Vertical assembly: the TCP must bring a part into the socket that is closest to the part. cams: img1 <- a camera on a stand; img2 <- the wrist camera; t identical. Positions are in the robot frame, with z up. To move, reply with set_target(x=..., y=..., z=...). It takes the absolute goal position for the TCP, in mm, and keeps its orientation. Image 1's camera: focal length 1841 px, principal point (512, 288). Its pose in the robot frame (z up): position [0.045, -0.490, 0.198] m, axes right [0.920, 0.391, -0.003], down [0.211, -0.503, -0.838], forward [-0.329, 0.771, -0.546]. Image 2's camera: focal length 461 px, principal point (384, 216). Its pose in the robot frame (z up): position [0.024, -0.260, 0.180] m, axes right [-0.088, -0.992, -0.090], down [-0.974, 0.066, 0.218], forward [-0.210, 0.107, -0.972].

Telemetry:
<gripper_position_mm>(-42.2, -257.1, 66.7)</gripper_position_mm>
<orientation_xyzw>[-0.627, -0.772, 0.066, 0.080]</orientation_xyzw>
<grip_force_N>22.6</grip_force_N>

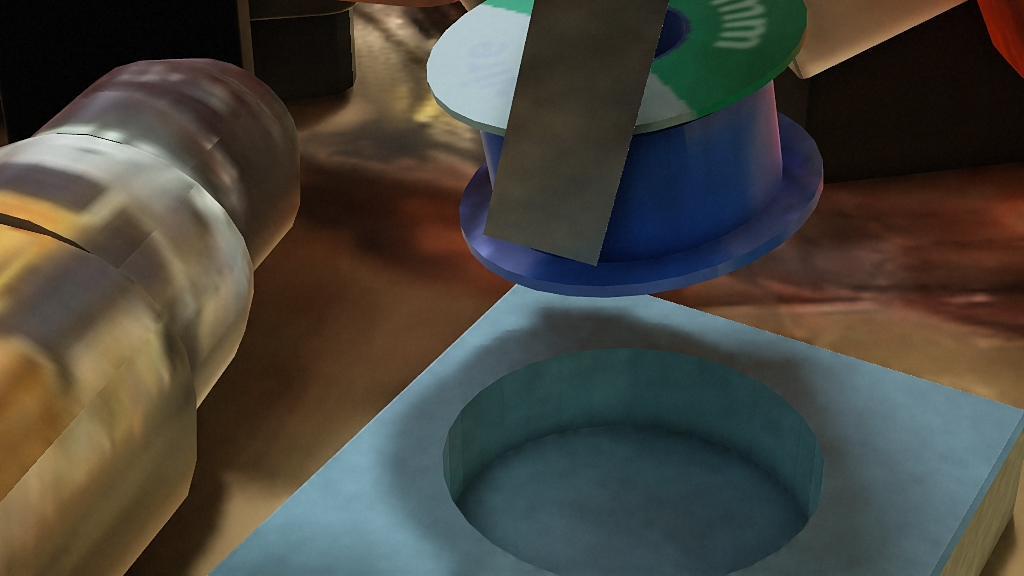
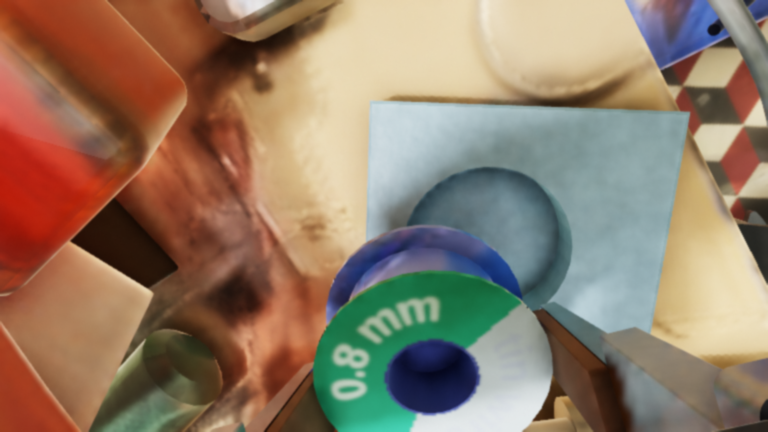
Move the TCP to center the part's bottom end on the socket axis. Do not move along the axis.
set_target(x=-34.2, y=-279.4, z=66.7)
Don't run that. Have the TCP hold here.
set_target(x=-42.2, y=-257.1, z=66.7)
